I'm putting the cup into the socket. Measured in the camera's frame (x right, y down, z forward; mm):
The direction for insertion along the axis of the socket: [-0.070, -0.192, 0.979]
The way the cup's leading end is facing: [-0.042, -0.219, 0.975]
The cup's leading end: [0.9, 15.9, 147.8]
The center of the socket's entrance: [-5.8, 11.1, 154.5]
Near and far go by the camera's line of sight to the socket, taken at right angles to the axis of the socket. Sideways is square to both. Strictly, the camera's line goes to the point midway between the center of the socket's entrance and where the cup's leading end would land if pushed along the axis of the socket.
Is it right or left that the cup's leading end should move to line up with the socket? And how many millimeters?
Left, 5 mm
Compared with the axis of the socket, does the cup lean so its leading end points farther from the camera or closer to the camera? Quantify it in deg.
Closer, 1.3 degrees
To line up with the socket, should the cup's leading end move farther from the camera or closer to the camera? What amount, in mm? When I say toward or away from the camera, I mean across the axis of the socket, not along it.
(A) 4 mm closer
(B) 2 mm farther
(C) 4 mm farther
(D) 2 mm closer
A
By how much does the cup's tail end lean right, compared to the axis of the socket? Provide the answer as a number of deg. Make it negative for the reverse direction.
-1.9
